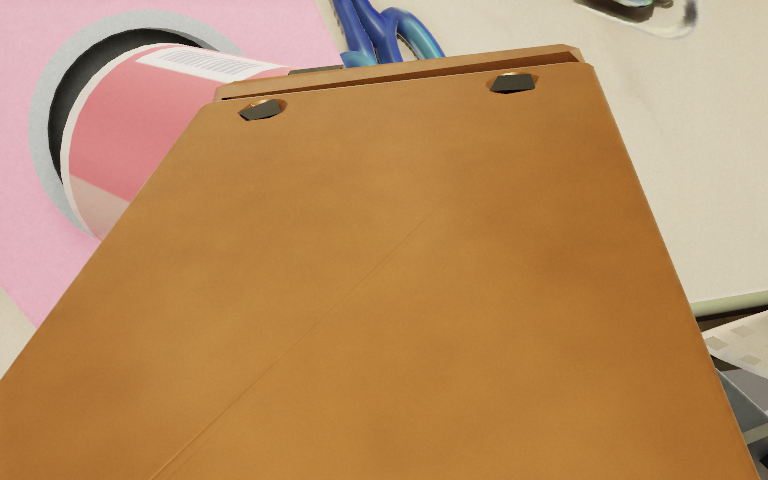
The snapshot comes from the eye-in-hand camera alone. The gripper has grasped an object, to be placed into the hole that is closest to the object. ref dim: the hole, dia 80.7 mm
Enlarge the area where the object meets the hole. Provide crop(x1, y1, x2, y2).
crop(0, 0, 440, 440)
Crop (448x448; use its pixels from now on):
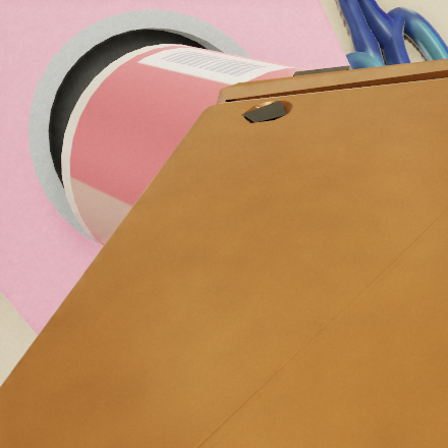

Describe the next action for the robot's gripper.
Swing the object's rear end 18° to the near side, pivoting on its leading end. Shift the object 5.8 mm toward the top of the picture. Then guide it straight in.
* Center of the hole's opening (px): [164, 138]
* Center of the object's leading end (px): [171, 157]
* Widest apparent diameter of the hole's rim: 218 px
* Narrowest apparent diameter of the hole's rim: 212 px
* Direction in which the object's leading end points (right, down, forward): [-0.74, -0.28, 0.62]
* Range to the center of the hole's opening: 29.2 cm
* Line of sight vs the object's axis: 34°
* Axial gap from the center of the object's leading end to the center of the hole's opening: 17.1 mm
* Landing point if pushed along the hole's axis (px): [159, 152]
